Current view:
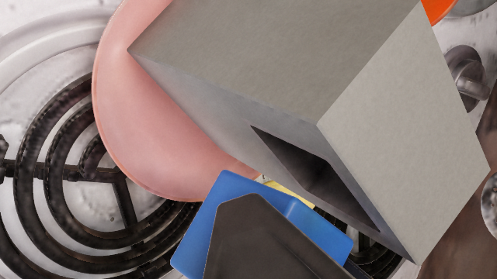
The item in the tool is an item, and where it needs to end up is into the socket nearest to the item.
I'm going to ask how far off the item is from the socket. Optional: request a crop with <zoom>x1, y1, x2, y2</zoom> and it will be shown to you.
<zoom>160, 9, 430, 279</zoom>
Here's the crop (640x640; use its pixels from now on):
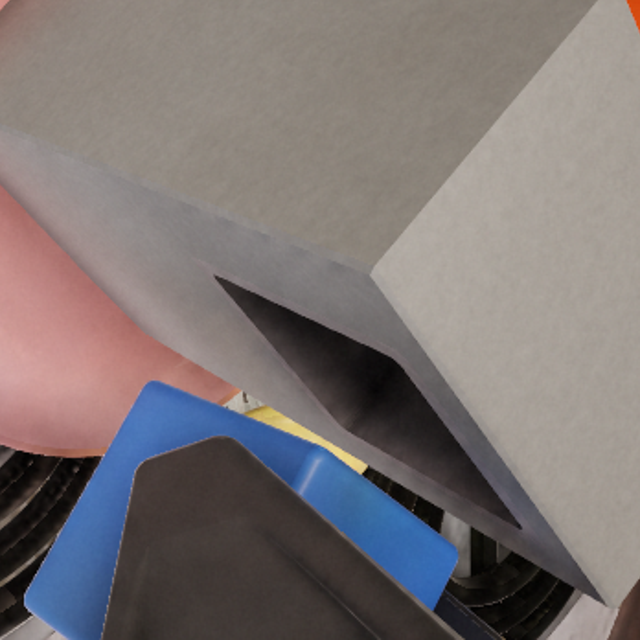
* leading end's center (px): (305, 461)
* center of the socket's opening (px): (364, 399)
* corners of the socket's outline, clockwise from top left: (209, 272), (396, 359), (526, 532), (342, 428)
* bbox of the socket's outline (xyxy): [209, 272, 526, 532]
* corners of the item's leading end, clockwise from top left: (145, 372), (325, 444), (467, 552), (290, 474)
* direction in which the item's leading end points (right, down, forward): [0.48, -0.85, 0.19]
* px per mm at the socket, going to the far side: 1.8
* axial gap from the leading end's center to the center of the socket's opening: 9.5 mm
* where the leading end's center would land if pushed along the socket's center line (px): (356, 398)
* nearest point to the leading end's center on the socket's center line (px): (312, 463)
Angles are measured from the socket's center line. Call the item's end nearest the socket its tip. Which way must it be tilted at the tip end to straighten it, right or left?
right
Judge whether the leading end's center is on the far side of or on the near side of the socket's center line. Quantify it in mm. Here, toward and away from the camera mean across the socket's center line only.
2.4 mm to the far side
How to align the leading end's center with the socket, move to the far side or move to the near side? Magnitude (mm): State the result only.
2.4 mm to the near side
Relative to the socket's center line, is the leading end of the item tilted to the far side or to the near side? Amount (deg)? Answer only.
1° to the near side
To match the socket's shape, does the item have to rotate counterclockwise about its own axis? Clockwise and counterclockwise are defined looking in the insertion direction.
yes
